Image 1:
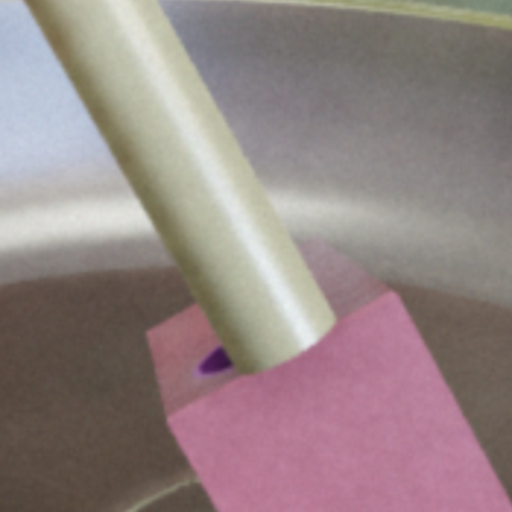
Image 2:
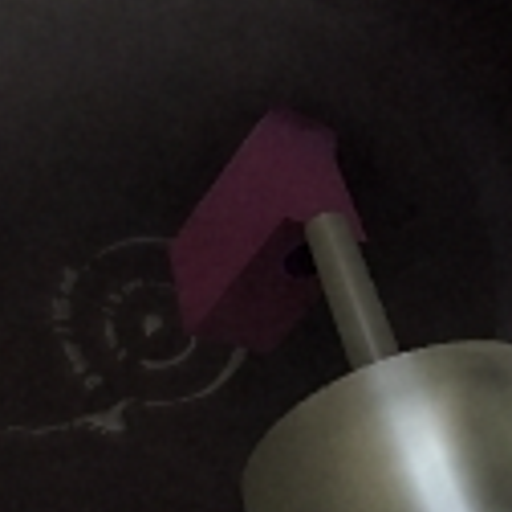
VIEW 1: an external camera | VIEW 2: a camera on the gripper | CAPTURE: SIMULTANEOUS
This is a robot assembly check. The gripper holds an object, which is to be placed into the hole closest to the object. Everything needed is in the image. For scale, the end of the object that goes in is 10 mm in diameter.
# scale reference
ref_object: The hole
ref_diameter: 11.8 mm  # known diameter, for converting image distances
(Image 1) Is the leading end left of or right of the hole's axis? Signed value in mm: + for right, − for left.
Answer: 2.5
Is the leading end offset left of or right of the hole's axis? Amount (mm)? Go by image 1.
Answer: right, 2.5 mm
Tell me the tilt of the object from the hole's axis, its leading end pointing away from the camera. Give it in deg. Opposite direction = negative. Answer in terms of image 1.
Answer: -0.2
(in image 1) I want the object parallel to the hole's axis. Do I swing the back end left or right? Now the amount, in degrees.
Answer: right, 0.5 degrees
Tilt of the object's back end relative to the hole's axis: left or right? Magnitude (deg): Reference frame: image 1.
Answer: left, 0.5 degrees
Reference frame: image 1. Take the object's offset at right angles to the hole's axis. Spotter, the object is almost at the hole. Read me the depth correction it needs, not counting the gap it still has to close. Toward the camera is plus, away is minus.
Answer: -10.6 mm
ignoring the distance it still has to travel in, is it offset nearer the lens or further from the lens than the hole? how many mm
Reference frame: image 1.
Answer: nearer the lens, 10.6 mm
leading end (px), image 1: [286, 344]
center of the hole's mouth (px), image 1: [253, 340]
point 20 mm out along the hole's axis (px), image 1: [151, 160]
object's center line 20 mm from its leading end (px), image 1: [175, 150]
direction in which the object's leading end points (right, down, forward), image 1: [0.49, 0.86, 0.12]
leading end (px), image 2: [327, 228]
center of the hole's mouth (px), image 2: [308, 260]
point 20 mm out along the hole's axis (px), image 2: [330, 327]
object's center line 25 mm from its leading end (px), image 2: [358, 314]
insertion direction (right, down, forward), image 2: [-0.33, -0.70, 0.63]
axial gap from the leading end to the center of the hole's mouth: 0.6 mm
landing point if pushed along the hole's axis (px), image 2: [326, 226]
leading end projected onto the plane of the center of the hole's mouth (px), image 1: [289, 351]
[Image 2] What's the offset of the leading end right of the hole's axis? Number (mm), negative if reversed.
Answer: 6.3
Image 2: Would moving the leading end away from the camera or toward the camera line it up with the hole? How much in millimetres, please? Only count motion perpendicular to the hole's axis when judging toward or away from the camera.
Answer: away, 8.9 mm
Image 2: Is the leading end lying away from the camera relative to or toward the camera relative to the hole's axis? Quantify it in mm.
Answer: toward, 8.9 mm
